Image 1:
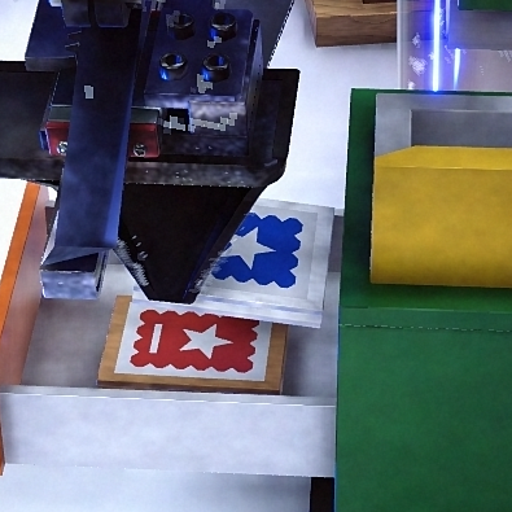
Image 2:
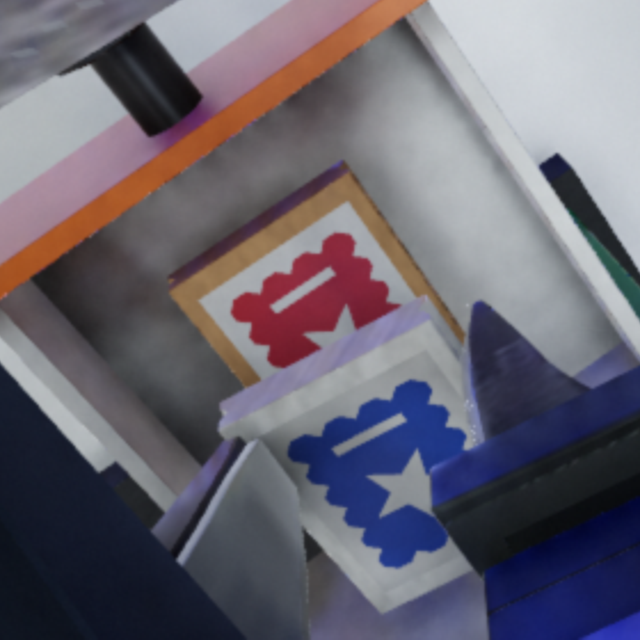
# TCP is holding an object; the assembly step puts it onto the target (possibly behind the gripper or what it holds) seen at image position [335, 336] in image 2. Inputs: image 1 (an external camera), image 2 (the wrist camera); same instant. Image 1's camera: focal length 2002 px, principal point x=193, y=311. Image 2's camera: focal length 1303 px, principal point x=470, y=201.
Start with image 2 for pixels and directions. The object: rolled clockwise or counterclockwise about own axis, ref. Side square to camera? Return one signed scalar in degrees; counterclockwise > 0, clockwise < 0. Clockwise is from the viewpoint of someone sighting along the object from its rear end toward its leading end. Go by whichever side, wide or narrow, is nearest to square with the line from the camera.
+25
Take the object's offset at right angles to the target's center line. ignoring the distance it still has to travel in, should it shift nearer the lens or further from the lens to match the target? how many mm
nearer the lens, 8.5 mm
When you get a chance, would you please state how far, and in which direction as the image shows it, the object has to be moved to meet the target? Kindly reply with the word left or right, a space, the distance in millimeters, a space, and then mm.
left 3.6 mm
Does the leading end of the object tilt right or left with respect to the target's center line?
right
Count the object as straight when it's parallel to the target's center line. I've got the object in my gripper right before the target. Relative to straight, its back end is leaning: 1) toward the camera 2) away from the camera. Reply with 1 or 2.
2
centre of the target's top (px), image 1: x=195, y=341
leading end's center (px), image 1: x=234, y=263
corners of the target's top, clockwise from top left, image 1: x=116, y=293, x=291, y=304, x=279, y=391, x=94, y=379
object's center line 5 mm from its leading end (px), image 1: x=235, y=248
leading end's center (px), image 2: x=400, y=448
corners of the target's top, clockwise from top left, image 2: x=165, y=290, x=349, y=171, x=490, y=377, x=321, y=487
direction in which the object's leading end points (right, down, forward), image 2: [-0.13, -0.50, 0.85]
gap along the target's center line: 22.1 mm
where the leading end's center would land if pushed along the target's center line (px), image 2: x=374, y=375
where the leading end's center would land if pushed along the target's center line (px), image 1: x=235, y=340
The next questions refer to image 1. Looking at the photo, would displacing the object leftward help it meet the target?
Yes
